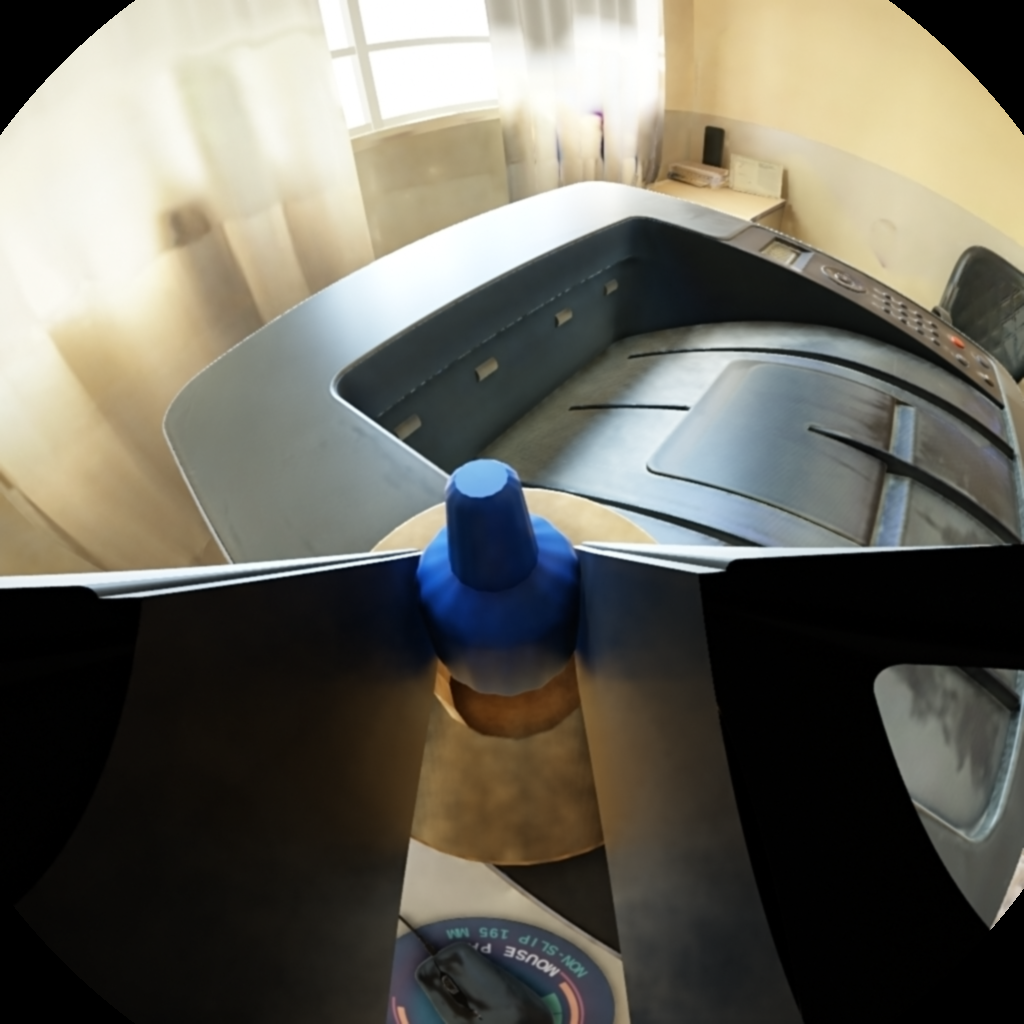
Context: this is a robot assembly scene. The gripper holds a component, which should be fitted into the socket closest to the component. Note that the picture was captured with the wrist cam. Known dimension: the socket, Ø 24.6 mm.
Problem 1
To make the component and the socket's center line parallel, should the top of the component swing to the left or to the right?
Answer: left
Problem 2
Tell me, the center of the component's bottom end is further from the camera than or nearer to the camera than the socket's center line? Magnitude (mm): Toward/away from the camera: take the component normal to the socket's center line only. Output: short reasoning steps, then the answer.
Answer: Bottom at (505, 625), socket at (510, 654)
Gap along the axis ≈ 6.5 mm
Pushed straight in, it lands at (509, 639)
Its miss has a component of 14.6 px further from the camera
Scale that way ≈ 6.41 px/mm
Offset = 14.6 / 6.41 = 2.3 mm
Answer: 2.3 mm further
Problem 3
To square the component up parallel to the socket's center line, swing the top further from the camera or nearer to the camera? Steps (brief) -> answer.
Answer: Bottom at (505, 625)
20 mm back along its center line: (490, 535)
If it were straight, that would be at (487, 552)
The difference has a component of 16.9 px further from the camera
At about 8.97 px/mm, that's 16.9 / 8.97 = 1.9 mm
Its top leans asin(1.9 / 20) = 5° that way, so its bottom points nearer to the camera
Answer: nearer
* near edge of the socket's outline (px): (532, 736)
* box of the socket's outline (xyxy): [428, 579, 595, 737]
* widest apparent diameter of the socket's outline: 169 px
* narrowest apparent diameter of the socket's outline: 157 px
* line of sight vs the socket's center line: 17°
